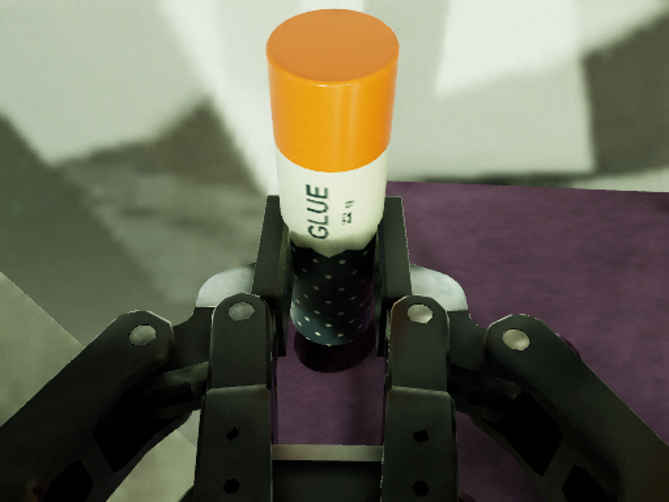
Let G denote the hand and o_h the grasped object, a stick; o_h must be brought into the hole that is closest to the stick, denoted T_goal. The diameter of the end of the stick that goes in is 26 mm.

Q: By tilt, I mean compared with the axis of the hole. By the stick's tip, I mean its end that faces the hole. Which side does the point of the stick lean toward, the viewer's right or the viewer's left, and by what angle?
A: The viewer's left, 11°
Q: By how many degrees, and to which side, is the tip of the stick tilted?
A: 11° to the left
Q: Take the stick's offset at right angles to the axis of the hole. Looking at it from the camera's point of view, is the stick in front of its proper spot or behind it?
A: behind
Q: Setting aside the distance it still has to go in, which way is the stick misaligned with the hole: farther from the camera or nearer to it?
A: Farther
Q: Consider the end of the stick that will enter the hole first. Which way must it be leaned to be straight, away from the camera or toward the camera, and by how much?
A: Toward the camera, 11°
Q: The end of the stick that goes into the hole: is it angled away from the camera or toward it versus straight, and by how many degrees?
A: Away from the camera, 11°
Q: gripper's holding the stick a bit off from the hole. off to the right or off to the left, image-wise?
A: to the right
